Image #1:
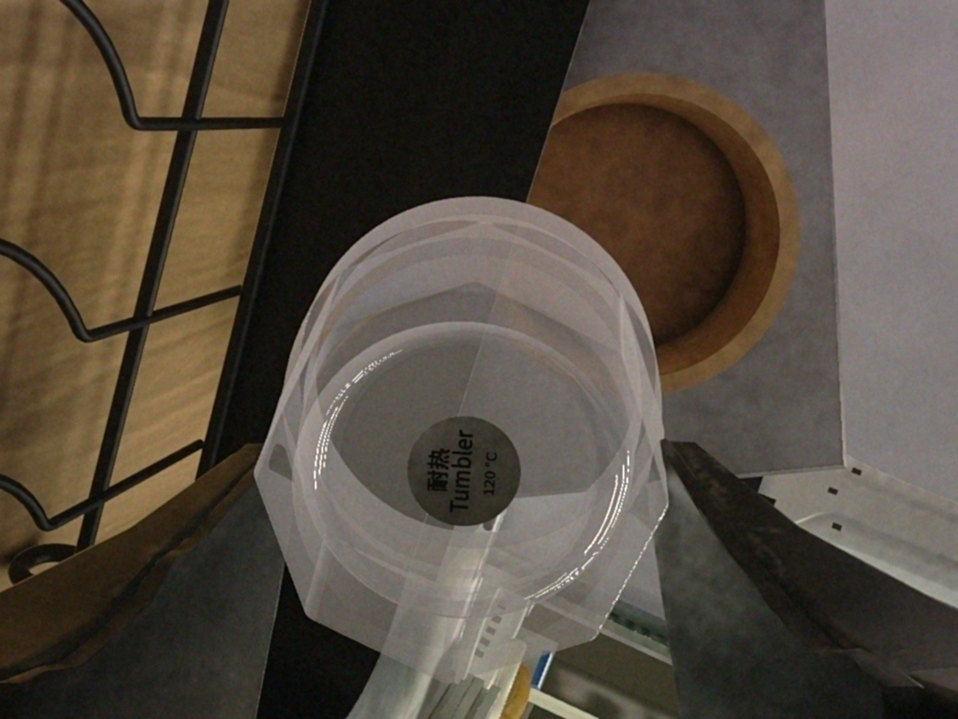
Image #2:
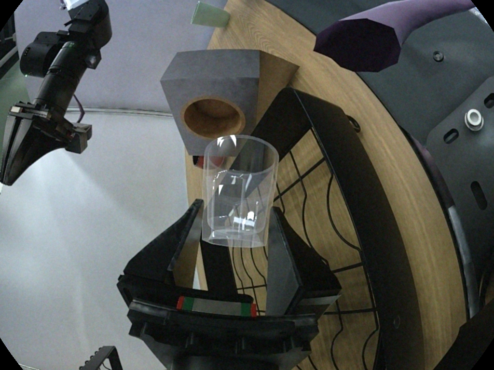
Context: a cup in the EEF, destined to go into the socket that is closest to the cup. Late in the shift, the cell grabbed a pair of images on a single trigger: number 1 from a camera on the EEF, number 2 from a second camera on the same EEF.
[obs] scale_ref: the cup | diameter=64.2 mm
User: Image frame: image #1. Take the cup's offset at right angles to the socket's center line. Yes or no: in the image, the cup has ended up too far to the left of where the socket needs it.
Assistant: Yes
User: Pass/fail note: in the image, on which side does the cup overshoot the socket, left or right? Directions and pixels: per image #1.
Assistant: Left
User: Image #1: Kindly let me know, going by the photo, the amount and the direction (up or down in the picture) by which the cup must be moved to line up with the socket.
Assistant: Up, 21 mm
